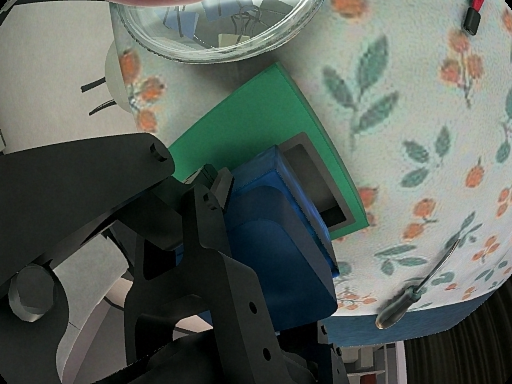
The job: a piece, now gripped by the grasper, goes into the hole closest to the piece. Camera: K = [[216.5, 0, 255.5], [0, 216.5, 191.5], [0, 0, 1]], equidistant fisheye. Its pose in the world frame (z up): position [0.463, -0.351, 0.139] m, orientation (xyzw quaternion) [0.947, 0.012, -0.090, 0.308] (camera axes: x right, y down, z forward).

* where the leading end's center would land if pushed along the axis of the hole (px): (262, 200)
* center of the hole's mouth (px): (283, 206)
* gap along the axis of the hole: 13.6 mm
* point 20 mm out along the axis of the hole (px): (280, 227)
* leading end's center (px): (259, 214)
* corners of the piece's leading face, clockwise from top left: (188, 198), (276, 143), (328, 229), (246, 265)
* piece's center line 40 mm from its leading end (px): (250, 262)
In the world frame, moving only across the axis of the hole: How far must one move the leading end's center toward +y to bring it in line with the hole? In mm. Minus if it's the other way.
-2.9
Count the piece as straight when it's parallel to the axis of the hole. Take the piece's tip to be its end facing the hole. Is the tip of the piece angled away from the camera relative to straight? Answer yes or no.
yes
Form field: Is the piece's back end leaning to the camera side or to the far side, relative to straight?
The back end leans 10° to the camera side.
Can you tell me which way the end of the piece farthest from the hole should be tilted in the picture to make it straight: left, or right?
Left
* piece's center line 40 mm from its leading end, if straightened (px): (244, 270)
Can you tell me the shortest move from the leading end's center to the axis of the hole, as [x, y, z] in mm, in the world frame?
[13.5, -2.9, 0.0]
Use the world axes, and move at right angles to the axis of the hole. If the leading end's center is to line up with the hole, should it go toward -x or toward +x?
+x
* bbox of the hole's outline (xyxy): [216, 142, 347, 248]
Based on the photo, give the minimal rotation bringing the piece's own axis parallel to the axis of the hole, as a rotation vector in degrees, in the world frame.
[10, -5, 0]
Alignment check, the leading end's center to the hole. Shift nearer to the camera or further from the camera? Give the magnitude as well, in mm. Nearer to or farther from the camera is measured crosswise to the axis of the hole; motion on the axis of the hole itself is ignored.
further, 1.1 mm
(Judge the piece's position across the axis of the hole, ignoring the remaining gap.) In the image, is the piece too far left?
Yes
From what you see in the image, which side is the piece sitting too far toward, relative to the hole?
The left
